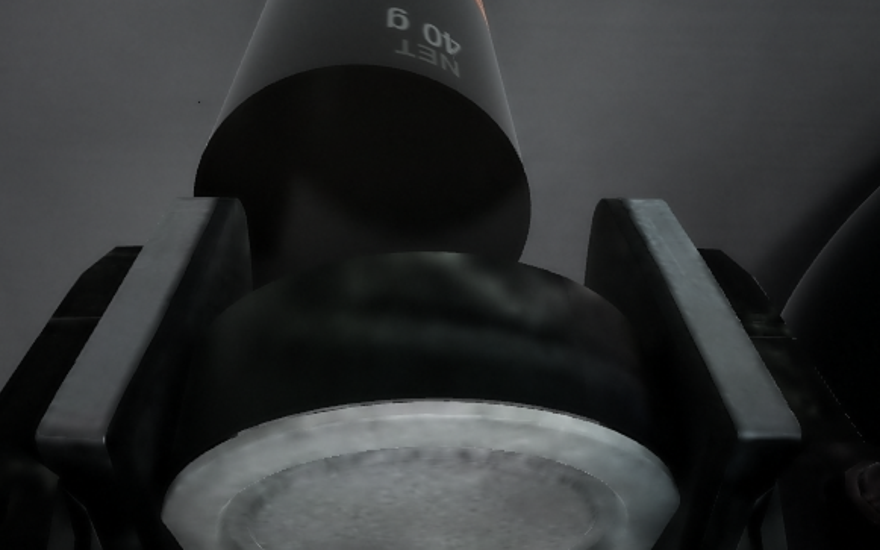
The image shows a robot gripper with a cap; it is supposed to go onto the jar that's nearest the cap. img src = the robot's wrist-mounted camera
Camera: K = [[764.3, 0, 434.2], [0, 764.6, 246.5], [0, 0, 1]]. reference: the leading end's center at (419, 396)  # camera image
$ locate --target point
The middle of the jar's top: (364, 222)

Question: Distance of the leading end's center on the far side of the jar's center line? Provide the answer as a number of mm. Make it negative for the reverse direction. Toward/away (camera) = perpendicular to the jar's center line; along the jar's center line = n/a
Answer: -0.6

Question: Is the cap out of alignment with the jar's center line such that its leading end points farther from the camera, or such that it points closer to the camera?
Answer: closer

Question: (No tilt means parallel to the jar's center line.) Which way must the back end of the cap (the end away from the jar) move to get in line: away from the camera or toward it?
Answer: Toward it

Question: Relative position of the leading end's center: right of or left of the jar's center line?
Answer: right

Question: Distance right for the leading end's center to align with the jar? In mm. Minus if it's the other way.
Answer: -6.1

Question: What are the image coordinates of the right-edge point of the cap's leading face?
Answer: (638, 396)

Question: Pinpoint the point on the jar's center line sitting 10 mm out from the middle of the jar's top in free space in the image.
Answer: (361, 273)

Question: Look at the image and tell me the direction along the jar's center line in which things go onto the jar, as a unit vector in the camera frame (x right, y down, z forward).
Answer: [-0.04, -0.59, 0.80]

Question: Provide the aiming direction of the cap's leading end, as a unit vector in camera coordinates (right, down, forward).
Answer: [-0.03, -0.76, 0.65]

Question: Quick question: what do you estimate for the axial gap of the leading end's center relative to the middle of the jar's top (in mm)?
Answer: 28.4

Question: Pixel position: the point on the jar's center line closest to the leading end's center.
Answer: (352, 400)

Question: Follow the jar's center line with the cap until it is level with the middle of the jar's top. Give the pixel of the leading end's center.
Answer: (415, 219)

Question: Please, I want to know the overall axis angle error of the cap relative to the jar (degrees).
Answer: 13

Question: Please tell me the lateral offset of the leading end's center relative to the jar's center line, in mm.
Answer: 6.1
